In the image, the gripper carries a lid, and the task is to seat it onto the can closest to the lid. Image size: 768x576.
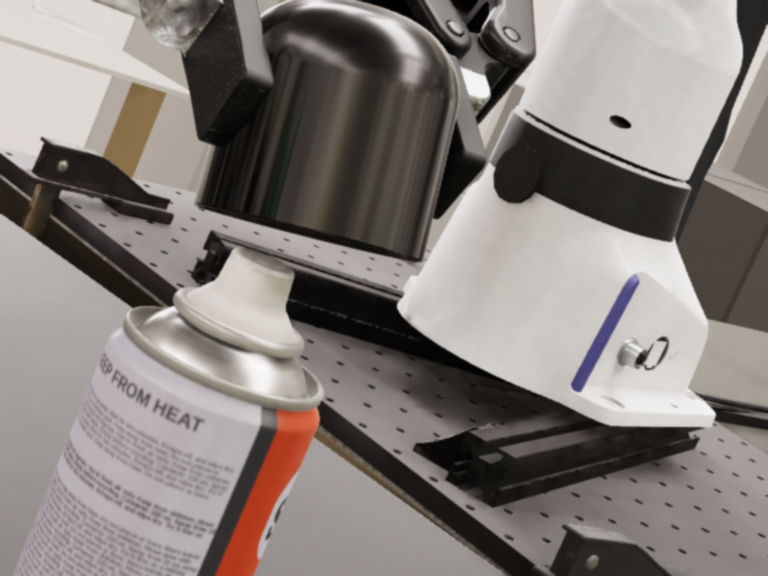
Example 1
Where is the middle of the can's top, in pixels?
[264, 260]

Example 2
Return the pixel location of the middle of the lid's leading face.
[307, 234]

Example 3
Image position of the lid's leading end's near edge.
[306, 230]

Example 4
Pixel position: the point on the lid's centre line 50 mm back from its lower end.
[362, 20]

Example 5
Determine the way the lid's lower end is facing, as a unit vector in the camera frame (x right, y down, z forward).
[-0.24, 0.97, -0.01]

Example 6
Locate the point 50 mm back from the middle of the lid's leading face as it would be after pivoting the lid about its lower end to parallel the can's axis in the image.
[394, 29]

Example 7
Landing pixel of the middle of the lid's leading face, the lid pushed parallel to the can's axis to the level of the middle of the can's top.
[289, 277]

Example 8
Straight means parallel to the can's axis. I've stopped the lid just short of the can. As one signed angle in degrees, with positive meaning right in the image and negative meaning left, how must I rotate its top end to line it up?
9°

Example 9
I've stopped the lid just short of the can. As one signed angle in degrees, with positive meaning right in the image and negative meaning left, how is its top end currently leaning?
-9°

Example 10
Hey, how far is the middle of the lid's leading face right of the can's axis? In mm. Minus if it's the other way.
6.8

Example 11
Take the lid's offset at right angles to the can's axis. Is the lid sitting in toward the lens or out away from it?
in

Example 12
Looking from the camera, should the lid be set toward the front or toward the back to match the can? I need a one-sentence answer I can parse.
It should be set toward the back.

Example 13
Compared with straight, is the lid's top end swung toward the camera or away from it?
The top end is swung away from the camera.

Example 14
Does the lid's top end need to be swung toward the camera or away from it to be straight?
The top end needs to be swung toward the camera.

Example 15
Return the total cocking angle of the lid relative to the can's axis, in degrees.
15°
